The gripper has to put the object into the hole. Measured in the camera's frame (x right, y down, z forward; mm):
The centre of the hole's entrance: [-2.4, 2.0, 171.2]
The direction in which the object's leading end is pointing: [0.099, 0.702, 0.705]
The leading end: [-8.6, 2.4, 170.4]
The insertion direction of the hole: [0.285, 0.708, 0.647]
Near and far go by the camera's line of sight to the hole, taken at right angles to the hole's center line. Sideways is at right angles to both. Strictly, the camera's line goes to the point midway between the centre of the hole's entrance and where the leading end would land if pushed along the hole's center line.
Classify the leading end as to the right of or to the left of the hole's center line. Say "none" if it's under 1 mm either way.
left
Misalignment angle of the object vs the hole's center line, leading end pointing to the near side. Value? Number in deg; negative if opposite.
-6
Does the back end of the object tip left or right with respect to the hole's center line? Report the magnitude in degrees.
right, 10 degrees
